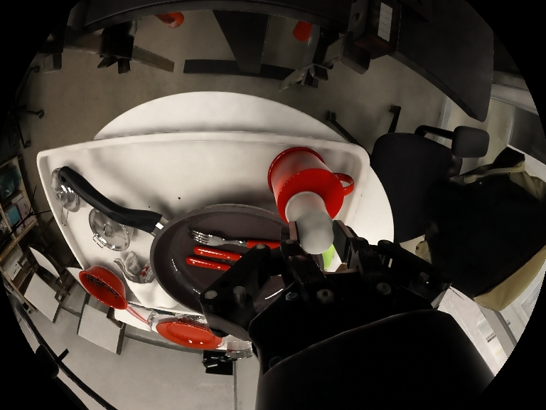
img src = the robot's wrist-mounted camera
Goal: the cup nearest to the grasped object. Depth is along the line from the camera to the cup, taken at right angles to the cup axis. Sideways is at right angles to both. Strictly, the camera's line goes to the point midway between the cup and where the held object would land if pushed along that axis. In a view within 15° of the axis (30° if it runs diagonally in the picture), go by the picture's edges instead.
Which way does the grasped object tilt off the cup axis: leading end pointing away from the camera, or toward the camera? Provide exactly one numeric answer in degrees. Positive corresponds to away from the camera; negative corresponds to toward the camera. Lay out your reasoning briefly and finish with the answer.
If it were straight, the grasped object would be seen about 35° from end-on
It's seen about 22° from end-on
Its rear end leans 35 - 22 = 13° toward the camera, so its leading end points away from the camera
So: 13

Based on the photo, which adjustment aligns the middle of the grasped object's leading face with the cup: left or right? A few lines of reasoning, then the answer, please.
Leading end at (305, 211), cup at (312, 201)
Gap along the axis ≈ 6.5 mm
Pushed straight on, it lands at (304, 208)
Its miss has a component of 9.9 px left
Scale that way ≈ 0.86 px/mm
Offset = 9.9 / 0.86 = 11.5 mm
So: right
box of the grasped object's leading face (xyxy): [285, 191, 325, 229]
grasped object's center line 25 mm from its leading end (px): (309, 219)
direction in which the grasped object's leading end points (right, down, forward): [0.01, -0.31, 0.95]
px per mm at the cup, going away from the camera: 0.7
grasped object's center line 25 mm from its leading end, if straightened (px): (311, 223)
